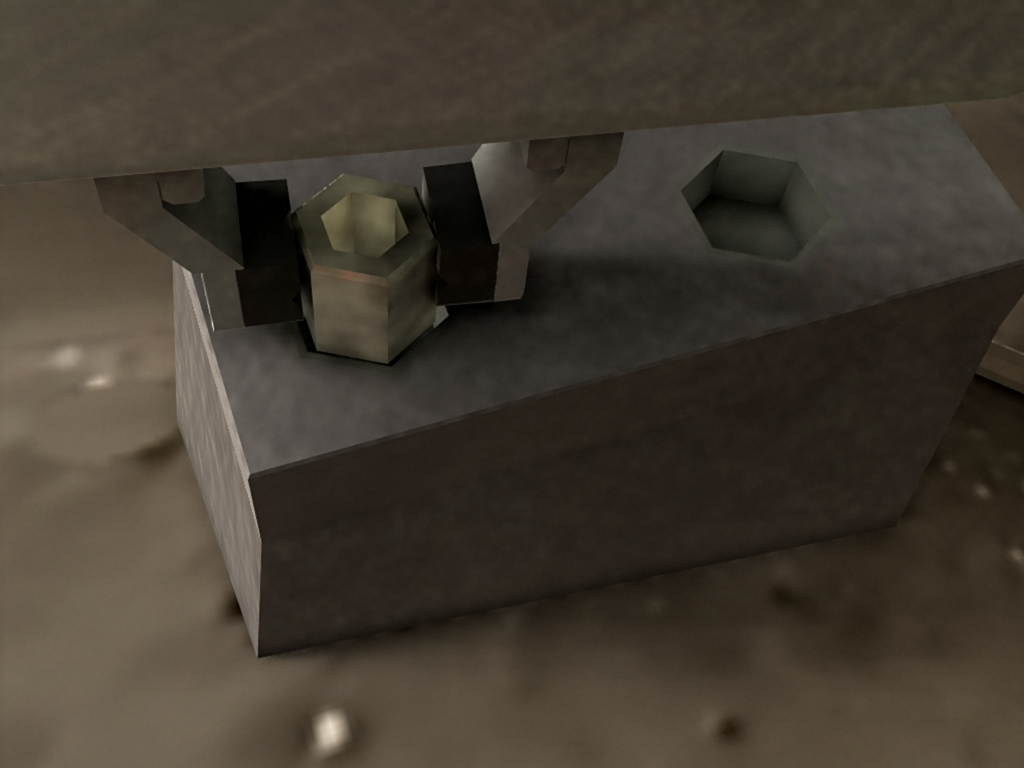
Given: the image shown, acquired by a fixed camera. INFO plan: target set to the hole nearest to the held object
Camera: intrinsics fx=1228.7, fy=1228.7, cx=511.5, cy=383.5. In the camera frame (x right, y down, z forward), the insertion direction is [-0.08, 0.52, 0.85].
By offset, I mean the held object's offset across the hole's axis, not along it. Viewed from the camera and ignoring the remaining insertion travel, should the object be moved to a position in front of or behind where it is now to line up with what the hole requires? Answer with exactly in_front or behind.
behind
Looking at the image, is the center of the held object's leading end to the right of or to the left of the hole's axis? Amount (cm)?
Left, 0.01 cm
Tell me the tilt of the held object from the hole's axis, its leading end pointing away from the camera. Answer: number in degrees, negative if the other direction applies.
-1
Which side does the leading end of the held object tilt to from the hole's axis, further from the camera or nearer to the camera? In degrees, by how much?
Nearer, 1 deg
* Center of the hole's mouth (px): (366, 300)
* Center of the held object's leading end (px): (366, 308)
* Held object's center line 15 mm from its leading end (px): (365, 252)
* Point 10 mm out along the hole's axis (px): (365, 265)
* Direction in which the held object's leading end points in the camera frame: [-0.09, 0.54, 0.83]
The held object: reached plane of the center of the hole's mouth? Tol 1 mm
Yes
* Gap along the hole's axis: 0.06 cm
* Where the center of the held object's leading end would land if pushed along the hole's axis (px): (366, 310)
